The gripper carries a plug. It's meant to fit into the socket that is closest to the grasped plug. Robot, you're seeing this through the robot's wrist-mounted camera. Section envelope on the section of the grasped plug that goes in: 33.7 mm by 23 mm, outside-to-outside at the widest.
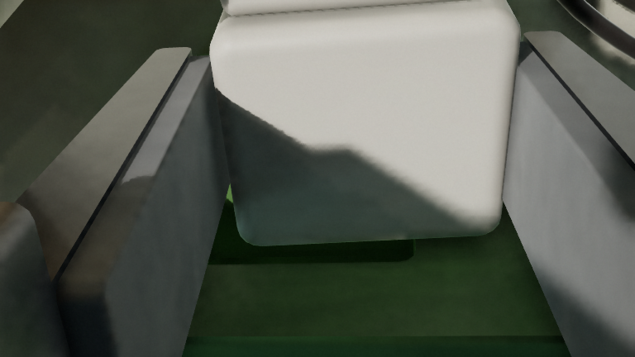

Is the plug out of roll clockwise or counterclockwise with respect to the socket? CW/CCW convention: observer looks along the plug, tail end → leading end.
Counterclockwise
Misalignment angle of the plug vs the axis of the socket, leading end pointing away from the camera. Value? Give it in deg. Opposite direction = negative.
1.0
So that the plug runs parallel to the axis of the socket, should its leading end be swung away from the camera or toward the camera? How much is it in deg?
Toward, 1.0°
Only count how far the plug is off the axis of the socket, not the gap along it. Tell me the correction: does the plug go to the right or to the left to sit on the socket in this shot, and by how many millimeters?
To the left, 11.3 millimeters
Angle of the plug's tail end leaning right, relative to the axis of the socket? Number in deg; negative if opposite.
1.0
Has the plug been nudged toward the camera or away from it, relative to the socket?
Toward it
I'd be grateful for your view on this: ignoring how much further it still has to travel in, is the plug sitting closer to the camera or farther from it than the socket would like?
closer
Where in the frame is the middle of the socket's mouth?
[287, 206]
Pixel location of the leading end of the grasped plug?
[366, 194]
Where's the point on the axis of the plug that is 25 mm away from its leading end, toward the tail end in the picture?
[357, 24]
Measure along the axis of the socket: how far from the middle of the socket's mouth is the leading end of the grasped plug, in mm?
2.6 mm
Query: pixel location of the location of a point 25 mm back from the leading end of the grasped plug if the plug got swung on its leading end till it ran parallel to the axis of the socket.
[354, 23]
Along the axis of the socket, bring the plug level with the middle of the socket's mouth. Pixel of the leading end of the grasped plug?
[367, 210]
